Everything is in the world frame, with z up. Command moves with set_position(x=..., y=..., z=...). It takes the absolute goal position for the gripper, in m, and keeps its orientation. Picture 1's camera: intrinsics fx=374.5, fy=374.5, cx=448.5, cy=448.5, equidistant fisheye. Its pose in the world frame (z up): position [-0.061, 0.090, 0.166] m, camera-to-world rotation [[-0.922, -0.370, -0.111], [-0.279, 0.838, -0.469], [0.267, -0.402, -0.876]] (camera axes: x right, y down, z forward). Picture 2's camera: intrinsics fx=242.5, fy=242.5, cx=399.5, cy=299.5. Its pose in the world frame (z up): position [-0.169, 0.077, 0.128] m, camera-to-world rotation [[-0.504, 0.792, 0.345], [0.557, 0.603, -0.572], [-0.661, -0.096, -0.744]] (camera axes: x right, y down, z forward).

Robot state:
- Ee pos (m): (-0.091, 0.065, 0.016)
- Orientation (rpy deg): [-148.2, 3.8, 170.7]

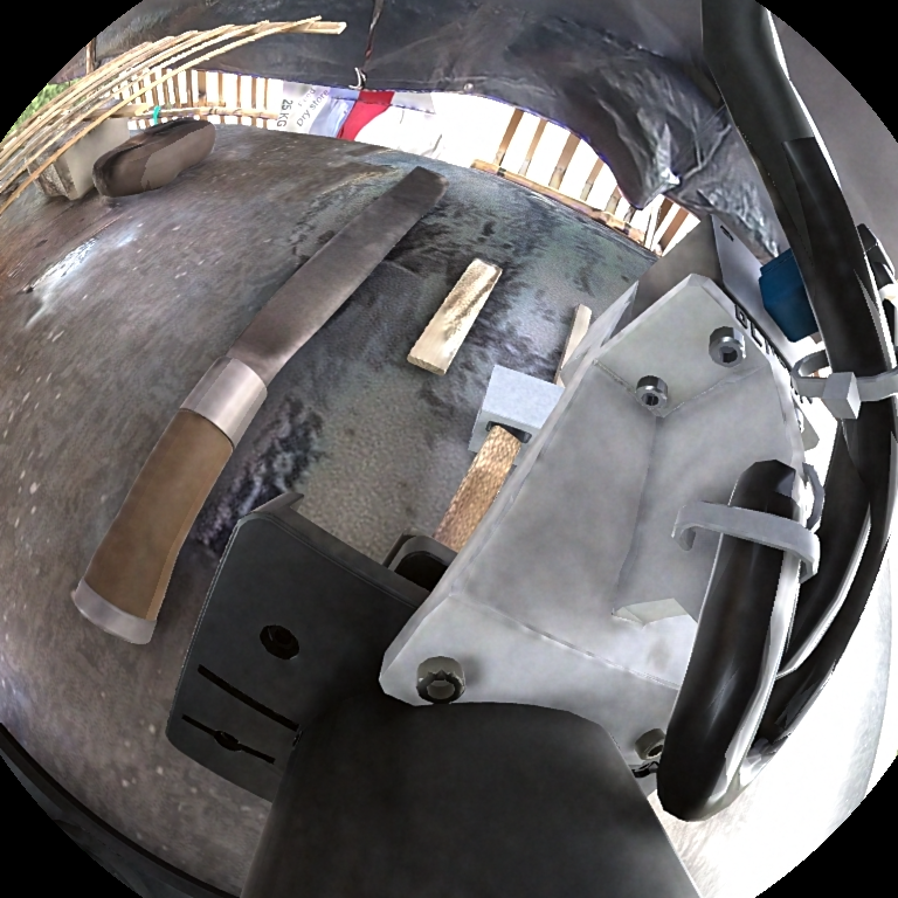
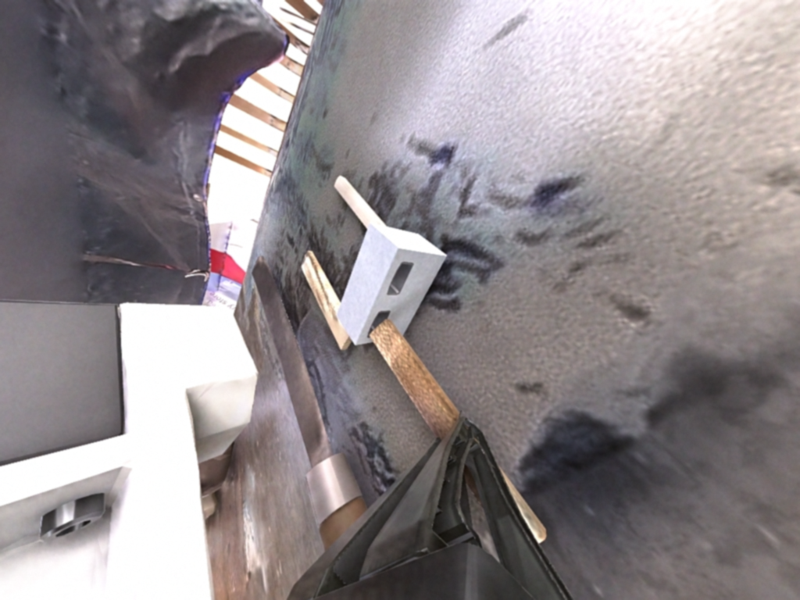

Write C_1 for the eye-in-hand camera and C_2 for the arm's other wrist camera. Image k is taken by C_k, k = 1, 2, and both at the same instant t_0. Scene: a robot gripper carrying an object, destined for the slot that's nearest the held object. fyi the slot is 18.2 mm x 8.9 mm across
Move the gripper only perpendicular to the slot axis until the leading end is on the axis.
set_position(x=-0.091, y=0.065, z=0.016)
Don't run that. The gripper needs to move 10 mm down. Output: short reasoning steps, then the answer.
Now at (-0.091, 0.065, 0.016)
Move by (0.000, 0.000, -0.010)
x: -0.091 + 0.000 = -0.091
y: 0.065 + 0.000 = 0.065
z: 0.016 - 0.010 = 0.006
Final answer: set_position(x=-0.091, y=0.065, z=0.006)
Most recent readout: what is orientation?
[-148.2, 3.8, 170.7]
